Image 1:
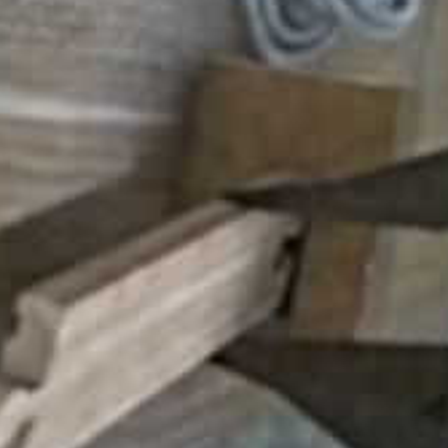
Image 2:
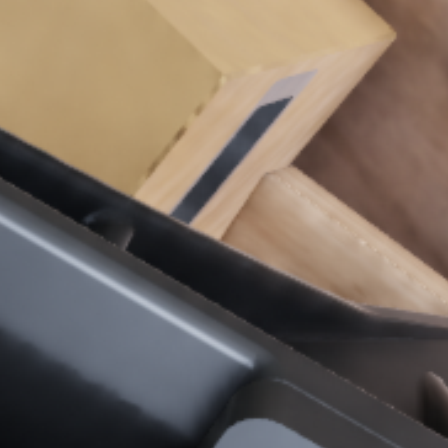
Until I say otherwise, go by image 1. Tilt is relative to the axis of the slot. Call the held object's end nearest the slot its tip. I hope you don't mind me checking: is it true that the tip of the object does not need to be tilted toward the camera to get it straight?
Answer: Yes
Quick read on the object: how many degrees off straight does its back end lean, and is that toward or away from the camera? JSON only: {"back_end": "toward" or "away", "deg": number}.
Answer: {"back_end": "away", "deg": 5}
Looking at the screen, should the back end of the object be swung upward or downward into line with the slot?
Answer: upward
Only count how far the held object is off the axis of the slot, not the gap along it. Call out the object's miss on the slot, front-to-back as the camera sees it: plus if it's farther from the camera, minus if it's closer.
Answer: -3.6 mm
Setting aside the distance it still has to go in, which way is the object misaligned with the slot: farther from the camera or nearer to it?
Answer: Nearer
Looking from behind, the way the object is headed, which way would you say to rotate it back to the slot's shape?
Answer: Counterclockwise.
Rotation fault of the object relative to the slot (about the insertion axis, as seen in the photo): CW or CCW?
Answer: CW
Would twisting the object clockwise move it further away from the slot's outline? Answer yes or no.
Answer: Yes
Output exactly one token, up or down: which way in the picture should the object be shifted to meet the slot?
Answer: down
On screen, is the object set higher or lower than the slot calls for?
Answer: higher
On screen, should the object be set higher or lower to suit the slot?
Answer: lower
